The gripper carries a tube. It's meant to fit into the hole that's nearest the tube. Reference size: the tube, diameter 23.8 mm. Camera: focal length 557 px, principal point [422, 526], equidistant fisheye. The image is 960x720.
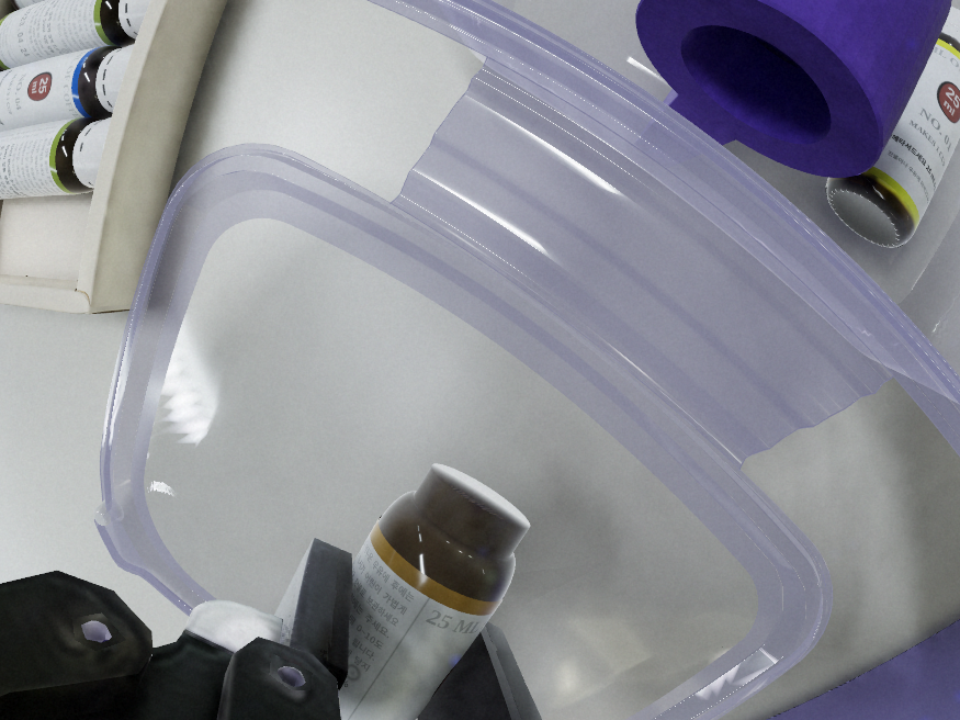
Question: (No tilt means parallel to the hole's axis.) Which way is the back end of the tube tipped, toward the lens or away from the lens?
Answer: Toward the lens

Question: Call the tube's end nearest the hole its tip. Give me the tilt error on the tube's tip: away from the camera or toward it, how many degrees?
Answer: Away from the camera, 6°

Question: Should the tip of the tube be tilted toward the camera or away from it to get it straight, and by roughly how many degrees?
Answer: Toward the camera, 6°

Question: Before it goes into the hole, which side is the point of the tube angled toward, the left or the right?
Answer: It's angled toward the left.

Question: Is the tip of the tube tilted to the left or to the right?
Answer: The tip is tilted to the left.

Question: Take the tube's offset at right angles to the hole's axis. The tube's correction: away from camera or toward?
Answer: Toward the camera.

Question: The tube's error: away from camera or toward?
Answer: Away from the camera.
